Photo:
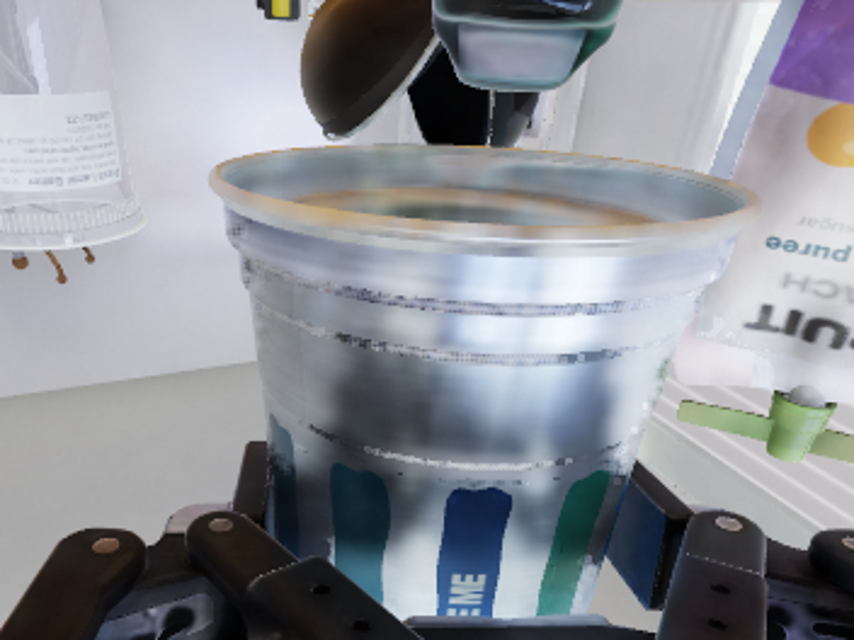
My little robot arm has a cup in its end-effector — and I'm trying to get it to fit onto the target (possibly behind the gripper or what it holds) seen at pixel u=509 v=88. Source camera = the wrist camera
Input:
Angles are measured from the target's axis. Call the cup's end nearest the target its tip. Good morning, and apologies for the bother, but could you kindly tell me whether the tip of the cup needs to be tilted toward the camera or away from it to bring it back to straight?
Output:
Toward

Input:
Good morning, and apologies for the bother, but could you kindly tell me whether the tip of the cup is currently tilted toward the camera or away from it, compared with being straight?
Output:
Away

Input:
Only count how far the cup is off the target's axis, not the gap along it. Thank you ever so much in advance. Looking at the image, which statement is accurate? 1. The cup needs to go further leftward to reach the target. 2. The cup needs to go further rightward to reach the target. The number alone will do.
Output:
2

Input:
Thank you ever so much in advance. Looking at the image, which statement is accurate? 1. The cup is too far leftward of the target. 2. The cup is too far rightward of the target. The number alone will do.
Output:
1
